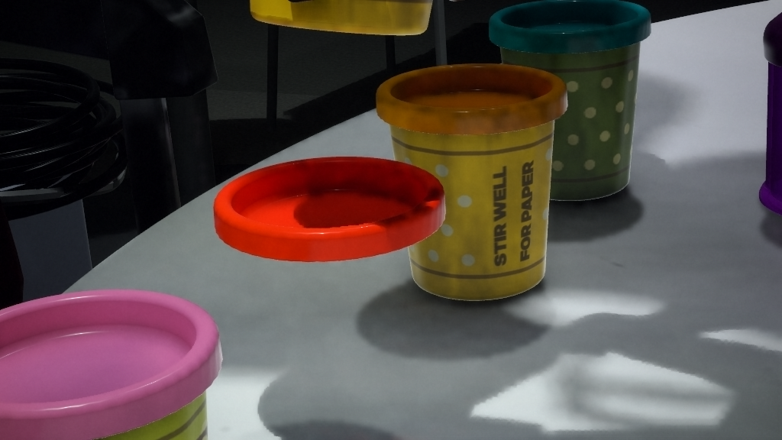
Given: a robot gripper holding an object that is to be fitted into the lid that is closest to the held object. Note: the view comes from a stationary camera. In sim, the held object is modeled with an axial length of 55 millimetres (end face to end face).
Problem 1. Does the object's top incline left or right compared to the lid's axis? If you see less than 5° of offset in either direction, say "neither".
Right
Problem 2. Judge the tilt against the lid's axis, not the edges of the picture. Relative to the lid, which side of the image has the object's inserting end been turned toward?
Left
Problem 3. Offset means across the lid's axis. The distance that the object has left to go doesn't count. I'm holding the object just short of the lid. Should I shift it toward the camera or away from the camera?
I should shift it away from the camera.
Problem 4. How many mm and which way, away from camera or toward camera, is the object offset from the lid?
4 mm toward the camera.
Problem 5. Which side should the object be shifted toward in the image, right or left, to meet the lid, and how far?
Left, 5 mm
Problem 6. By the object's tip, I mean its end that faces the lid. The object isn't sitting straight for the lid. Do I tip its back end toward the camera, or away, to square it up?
Toward
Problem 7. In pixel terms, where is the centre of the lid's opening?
(329, 192)
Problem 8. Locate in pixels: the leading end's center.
(338, 27)
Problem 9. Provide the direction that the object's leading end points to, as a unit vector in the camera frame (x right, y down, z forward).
[-0.10, 0.98, 0.18]
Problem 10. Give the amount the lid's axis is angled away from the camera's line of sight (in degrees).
71
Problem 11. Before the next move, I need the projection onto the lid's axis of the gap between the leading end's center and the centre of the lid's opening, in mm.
38
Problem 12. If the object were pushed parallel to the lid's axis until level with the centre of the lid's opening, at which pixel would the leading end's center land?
(350, 196)
